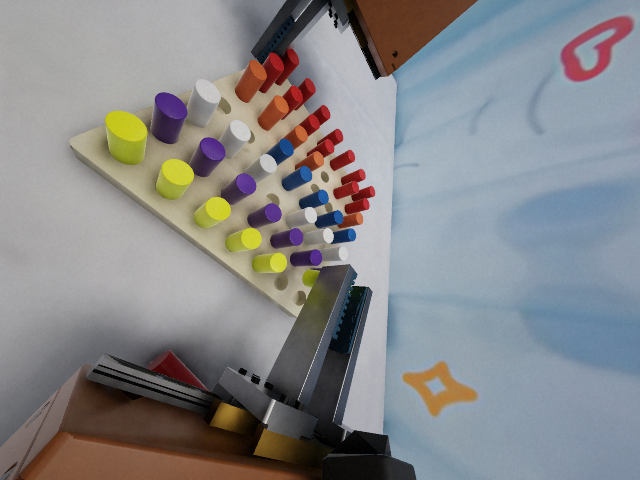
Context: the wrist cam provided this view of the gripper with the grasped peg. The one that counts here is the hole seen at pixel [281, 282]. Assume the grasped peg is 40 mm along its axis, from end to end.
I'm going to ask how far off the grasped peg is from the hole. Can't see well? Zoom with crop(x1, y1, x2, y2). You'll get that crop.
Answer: crop(230, 240, 330, 340)
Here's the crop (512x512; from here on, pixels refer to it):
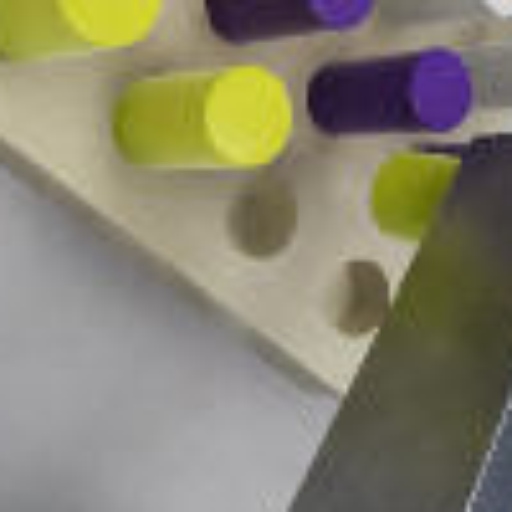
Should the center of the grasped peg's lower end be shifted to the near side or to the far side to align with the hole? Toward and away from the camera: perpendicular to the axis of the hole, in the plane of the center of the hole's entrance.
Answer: Near side
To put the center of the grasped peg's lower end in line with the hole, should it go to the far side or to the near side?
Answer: Near side
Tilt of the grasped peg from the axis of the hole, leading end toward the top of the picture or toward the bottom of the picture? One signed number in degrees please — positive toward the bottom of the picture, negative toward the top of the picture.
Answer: -7
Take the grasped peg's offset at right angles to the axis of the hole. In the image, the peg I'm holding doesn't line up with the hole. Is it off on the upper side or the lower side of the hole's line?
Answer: upper
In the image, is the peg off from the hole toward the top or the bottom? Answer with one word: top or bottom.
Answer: top
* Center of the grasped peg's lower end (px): (405, 195)
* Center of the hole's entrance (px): (264, 217)
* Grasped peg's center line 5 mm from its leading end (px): (424, 199)
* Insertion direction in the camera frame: [-0.70, 0.12, 0.71]
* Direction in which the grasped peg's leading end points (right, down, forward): [-0.64, 0.02, 0.77]
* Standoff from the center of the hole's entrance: 0.027 m
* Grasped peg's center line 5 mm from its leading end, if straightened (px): (426, 195)
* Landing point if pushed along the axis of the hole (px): (305, 193)
